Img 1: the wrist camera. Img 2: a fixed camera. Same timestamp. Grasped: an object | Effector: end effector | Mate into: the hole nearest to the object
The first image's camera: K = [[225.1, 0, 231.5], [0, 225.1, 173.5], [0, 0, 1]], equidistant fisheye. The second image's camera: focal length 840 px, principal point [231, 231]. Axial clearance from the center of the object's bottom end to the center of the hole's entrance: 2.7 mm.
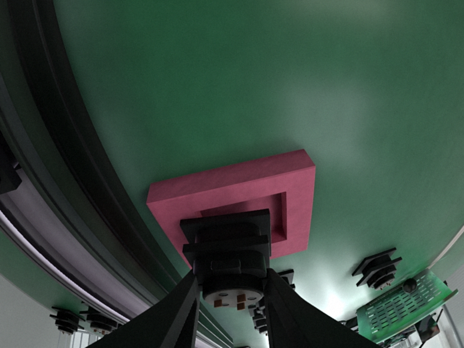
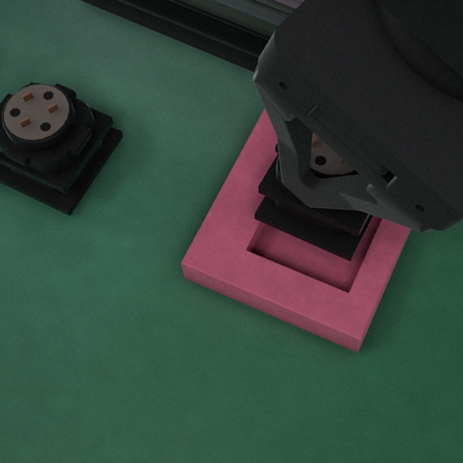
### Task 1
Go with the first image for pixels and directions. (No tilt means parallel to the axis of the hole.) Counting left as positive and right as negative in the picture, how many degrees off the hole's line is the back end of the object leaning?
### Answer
4.4°
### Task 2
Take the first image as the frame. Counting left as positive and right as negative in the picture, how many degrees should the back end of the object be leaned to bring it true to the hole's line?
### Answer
-4.4°
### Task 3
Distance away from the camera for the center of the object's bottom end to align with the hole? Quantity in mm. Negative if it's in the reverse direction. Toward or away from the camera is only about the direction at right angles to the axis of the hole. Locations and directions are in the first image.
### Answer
-2.5
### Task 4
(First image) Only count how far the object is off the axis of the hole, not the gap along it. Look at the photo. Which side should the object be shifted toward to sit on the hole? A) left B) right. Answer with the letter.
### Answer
B
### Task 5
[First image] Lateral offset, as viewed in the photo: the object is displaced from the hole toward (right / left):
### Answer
Left
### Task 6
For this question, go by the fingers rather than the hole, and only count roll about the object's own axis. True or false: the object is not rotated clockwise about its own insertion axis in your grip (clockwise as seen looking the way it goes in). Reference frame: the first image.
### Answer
True
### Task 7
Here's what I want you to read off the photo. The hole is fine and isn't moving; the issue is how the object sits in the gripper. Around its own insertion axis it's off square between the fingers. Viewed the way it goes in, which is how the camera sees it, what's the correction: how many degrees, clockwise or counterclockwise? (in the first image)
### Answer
9.4 degrees clockwise
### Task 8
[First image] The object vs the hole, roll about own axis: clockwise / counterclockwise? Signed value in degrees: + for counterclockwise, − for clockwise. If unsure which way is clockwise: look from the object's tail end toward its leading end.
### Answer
-2.2
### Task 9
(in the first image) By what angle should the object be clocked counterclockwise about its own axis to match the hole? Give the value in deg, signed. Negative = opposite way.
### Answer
+2.2
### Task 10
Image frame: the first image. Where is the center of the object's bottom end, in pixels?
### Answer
[230, 238]
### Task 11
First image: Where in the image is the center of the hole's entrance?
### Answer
[246, 228]
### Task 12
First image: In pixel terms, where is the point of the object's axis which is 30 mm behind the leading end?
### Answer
[232, 288]
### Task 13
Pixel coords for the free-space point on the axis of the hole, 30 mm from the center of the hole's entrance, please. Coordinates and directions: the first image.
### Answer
[256, 277]
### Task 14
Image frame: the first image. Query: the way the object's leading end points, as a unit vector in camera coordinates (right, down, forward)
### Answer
[-0.05, -0.63, 0.78]
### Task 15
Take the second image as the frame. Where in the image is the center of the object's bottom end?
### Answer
[325, 196]
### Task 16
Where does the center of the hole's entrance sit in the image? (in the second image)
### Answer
[320, 222]
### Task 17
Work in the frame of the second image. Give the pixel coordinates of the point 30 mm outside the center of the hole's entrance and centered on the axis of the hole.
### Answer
[323, 185]
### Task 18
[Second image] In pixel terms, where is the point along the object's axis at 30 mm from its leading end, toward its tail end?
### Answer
[332, 153]
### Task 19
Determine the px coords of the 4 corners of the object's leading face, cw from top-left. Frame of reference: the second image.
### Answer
[302, 136], [395, 175], [350, 262], [253, 219]
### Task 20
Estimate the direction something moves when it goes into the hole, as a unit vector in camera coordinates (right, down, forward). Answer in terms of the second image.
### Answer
[0.05, 0.43, 0.90]
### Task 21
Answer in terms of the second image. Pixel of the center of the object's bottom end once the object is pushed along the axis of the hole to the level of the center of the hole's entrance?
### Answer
[325, 200]
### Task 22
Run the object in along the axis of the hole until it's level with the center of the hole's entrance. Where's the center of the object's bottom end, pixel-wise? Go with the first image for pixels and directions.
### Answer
[229, 234]
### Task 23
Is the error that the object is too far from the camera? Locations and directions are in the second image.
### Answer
Yes
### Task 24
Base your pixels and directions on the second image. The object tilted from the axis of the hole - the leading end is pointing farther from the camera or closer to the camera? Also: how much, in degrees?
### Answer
closer, 4.2 degrees
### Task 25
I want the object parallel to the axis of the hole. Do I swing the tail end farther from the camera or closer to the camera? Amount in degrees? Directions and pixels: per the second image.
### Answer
closer, 4.2 degrees
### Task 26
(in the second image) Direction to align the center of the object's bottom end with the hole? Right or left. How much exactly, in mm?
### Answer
left, 1.2 mm
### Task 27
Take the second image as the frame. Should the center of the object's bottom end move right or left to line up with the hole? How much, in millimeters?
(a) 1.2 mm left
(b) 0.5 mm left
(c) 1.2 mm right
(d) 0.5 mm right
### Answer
a
